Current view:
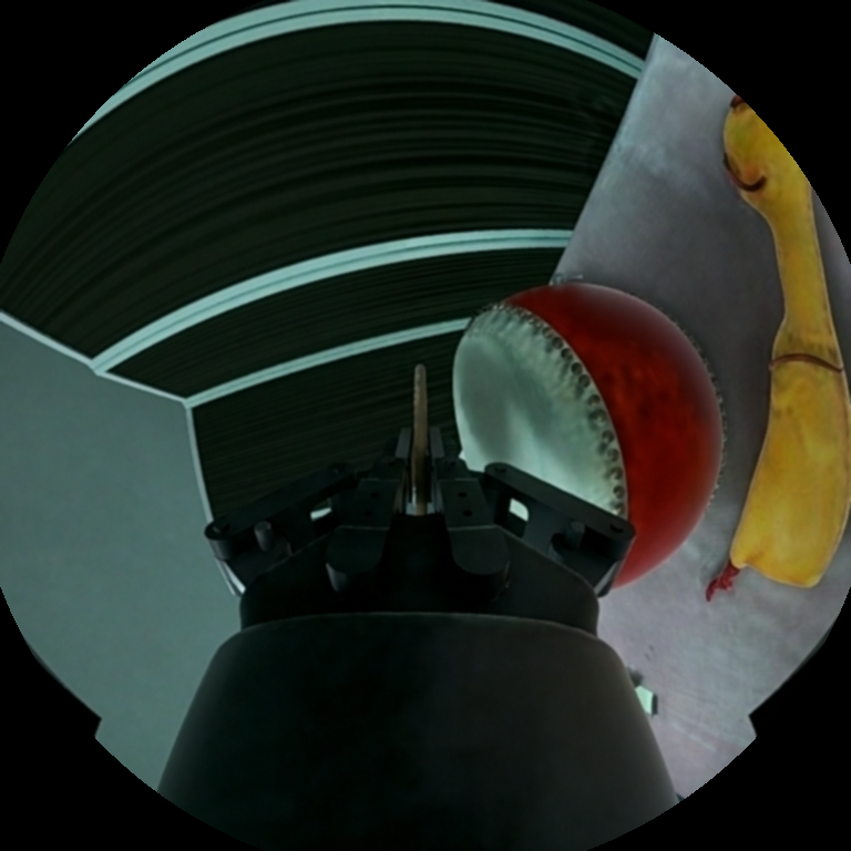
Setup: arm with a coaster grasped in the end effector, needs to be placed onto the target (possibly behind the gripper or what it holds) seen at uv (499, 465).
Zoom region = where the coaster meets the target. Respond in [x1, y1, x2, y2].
[250, 110, 760, 620]
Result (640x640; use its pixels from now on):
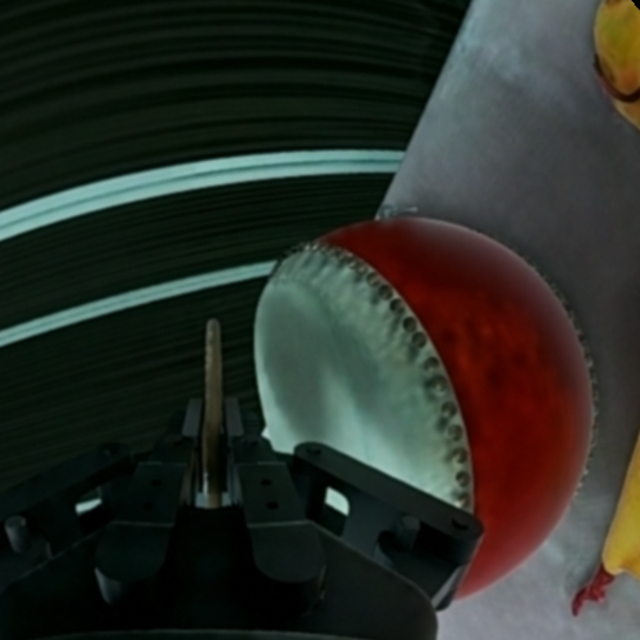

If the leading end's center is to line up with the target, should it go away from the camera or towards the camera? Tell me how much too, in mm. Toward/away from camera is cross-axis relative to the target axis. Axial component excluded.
Can't tell exactly from this view: somewhere between 1 mm away and 12 mm away. A closer look or another angle would help.

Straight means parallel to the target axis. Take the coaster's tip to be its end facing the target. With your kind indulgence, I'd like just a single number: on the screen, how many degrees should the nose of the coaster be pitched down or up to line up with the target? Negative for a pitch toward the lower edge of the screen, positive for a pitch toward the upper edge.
+16°

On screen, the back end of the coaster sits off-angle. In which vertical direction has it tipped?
Up

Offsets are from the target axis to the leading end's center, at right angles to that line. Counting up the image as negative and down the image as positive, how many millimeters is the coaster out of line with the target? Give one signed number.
-2 mm

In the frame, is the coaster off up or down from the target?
up

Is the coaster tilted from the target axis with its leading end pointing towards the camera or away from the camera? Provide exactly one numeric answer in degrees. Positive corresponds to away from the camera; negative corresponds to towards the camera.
-4

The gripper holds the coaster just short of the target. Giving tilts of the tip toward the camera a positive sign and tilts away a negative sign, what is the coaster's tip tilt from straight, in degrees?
+4°

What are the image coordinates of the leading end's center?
(219, 471)

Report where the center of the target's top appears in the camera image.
(312, 445)

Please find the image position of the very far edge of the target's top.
(274, 457)

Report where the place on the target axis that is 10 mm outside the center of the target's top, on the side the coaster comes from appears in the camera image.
(296, 451)

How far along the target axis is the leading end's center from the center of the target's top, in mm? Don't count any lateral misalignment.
54 mm

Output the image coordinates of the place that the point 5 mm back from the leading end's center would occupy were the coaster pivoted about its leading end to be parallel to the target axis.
(209, 473)

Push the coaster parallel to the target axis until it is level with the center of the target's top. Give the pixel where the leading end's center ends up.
(312, 441)
